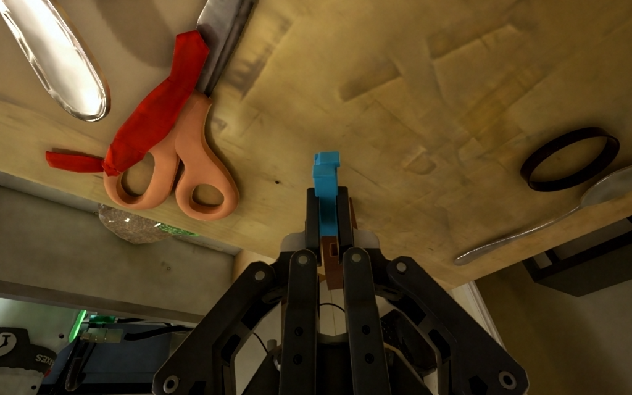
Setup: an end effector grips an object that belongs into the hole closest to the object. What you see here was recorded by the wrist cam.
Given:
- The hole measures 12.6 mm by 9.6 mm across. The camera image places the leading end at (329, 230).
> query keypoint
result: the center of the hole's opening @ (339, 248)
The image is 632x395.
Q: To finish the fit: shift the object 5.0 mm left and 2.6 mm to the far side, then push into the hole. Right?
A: No. That move goes the wrong way. Twist the object 6 degrees counterclockwise, as seen from its back end. Move the object 5.0 mm right and 2.6 mm to the far side. Then slide it straight in.
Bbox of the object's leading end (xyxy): [320, 224, 339, 236]
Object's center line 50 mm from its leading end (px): (325, 170)
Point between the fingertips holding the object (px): (327, 197)
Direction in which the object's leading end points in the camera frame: [0.08, 0.67, 0.74]
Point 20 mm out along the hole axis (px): (338, 232)
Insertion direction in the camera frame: [0.11, 0.65, 0.75]
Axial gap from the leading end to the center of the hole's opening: 27.6 mm
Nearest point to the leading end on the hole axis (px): (337, 226)
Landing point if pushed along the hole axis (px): (332, 252)
